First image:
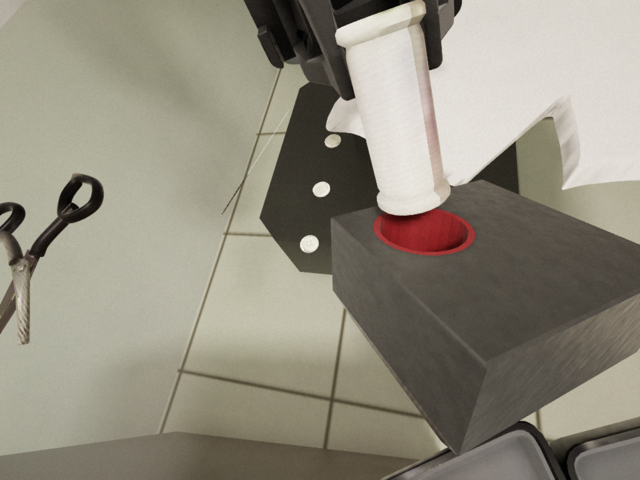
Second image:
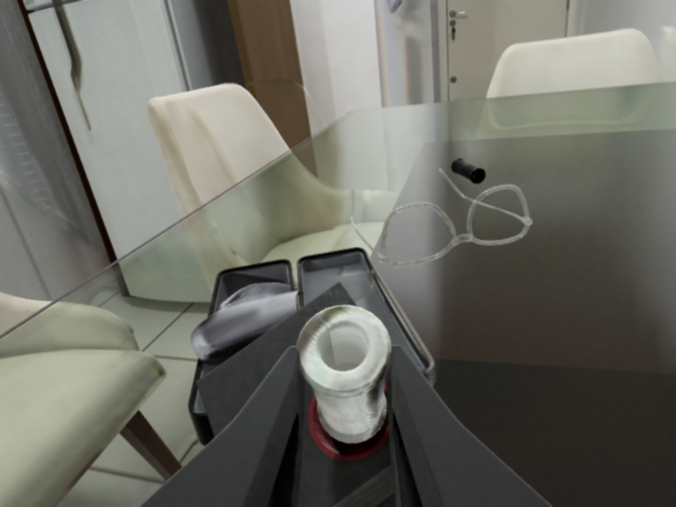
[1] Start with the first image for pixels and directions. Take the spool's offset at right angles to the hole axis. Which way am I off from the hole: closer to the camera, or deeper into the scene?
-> Deeper into the scene.
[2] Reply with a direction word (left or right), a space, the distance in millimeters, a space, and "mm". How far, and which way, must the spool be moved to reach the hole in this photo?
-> right 3.7 mm
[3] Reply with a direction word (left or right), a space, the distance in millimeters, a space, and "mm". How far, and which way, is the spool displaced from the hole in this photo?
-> left 3.7 mm
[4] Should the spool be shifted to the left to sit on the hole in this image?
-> No
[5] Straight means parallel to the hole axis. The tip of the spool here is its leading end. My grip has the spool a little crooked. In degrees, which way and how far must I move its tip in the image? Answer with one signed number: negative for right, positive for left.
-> 15°
